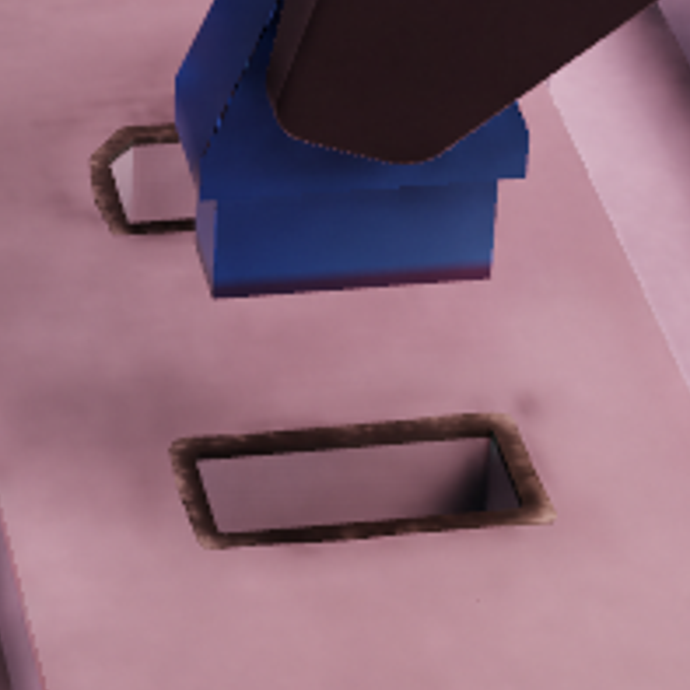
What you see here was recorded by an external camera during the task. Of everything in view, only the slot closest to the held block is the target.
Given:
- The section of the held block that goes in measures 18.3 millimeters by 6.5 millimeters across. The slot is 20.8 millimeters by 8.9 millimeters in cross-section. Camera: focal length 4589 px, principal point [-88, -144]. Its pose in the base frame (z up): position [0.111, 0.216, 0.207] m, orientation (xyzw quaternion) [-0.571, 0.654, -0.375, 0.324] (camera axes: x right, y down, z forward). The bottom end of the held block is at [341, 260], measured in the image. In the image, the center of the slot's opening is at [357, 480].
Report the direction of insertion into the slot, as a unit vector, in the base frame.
[0.00, 0.00, -1.00]
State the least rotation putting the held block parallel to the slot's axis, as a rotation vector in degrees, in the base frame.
[0, 0, 0]
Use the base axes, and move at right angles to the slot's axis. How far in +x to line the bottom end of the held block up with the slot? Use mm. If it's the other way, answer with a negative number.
-1
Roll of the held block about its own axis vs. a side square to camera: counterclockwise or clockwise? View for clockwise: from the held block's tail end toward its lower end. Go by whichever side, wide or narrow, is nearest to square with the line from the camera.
Counterclockwise
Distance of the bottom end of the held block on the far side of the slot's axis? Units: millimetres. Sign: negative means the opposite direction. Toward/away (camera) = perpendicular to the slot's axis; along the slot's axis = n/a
1
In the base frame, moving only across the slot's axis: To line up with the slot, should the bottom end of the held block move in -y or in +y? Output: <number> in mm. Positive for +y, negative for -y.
-2
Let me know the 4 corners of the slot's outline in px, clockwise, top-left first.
[191, 452], [493, 427], [526, 509], [217, 535]
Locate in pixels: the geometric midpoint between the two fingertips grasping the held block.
[337, 96]
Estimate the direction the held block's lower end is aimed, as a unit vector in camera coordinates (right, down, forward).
[0.00, 0.86, 0.50]
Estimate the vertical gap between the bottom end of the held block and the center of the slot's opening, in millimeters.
17 mm
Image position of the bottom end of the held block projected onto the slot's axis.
[372, 268]
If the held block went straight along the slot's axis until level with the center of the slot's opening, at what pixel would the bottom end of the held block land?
[328, 472]
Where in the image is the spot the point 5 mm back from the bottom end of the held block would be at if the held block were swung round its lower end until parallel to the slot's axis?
[345, 197]
